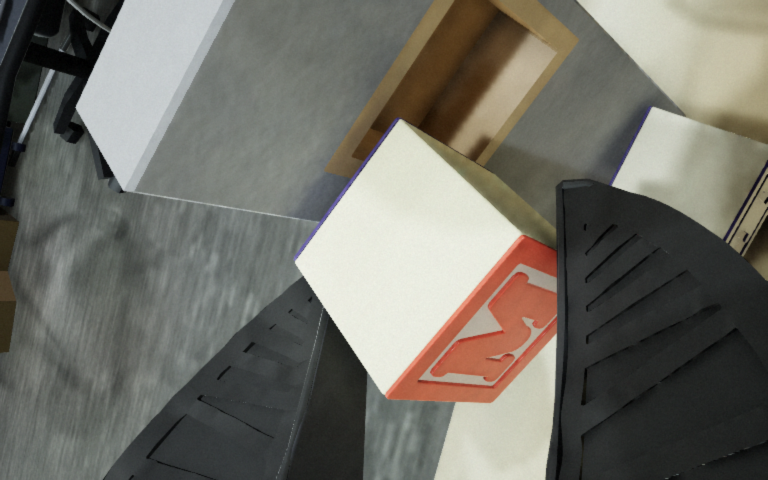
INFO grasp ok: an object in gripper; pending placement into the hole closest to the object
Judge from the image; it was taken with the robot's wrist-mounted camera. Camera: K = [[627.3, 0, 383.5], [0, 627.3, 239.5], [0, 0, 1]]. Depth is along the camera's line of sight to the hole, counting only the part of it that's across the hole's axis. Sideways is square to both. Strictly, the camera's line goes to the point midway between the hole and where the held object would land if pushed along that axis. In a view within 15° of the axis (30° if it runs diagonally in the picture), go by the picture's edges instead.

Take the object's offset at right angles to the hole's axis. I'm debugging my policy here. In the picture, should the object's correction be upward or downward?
Upward
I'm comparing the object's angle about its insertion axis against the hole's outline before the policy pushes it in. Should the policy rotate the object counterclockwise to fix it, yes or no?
Yes.
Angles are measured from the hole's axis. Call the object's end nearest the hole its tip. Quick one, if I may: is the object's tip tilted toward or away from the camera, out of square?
Away
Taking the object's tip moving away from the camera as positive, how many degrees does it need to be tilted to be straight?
-6°
